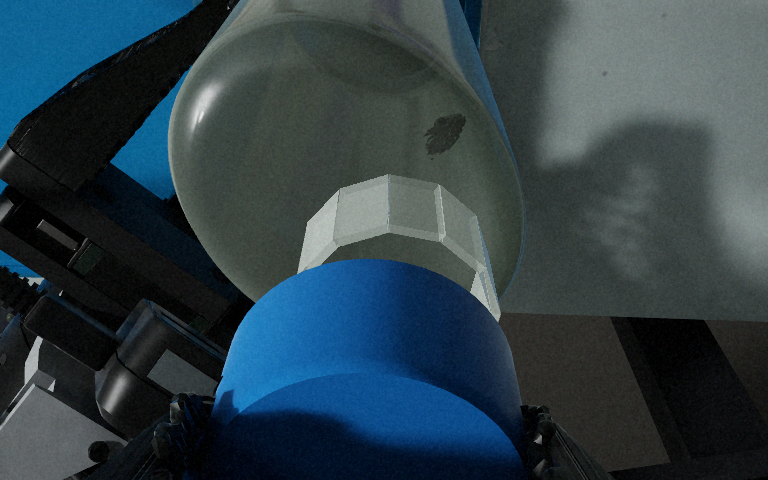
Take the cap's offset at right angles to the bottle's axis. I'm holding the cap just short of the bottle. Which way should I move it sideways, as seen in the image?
Right.
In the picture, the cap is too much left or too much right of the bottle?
Too much left
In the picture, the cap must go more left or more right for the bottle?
More right
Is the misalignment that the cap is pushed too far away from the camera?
No
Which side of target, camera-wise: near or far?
Near.
